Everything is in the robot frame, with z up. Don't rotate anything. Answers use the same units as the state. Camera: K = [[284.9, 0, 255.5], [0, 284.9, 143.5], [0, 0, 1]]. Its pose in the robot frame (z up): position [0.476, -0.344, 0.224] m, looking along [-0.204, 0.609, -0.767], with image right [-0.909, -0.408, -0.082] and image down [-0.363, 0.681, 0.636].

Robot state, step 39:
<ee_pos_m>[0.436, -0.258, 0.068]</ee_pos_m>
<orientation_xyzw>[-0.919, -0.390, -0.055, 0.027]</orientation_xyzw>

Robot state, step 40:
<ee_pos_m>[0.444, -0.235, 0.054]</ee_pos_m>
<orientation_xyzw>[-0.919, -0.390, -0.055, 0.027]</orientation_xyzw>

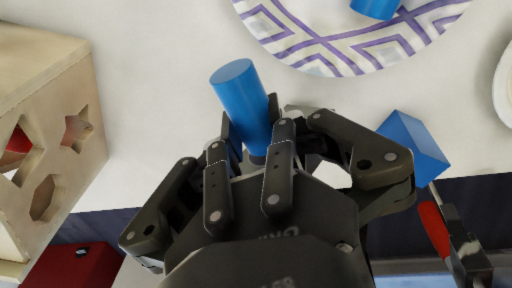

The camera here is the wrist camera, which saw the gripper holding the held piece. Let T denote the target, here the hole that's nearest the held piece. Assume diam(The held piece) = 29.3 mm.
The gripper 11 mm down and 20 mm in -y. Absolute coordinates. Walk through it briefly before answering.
Now at [0.444, -0.235, 0.054]
Move by [0.000, -0.020, -0.011]
x: 0.444 + 0.000 = 0.444
y: -0.235 - 0.020 = -0.255
z: 0.054 - 0.011 = 0.043
Answer: [0.444, -0.255, 0.043]
